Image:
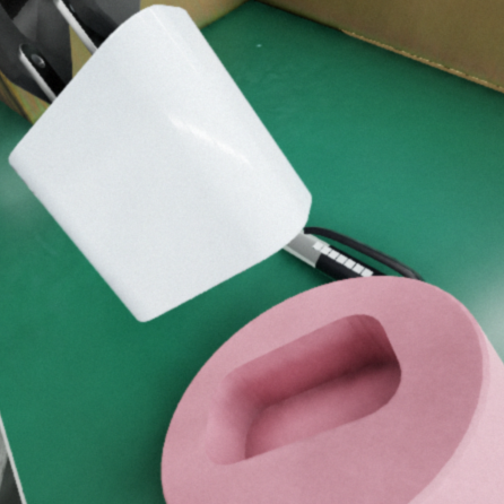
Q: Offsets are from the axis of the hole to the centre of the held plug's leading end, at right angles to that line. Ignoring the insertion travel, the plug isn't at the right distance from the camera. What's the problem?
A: It's too close to the camera.
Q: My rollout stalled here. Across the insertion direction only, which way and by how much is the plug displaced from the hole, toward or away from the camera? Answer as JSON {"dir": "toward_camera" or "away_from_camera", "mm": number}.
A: {"dir": "toward_camera", "mm": 1}
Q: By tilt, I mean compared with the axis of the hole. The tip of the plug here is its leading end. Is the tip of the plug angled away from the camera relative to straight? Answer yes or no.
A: no
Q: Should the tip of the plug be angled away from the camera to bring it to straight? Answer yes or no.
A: yes
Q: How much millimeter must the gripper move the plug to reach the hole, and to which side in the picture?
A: 5 mm to the left
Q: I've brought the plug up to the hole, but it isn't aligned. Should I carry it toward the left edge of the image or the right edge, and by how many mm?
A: The left edge, 5 mm
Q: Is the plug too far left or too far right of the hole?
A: right
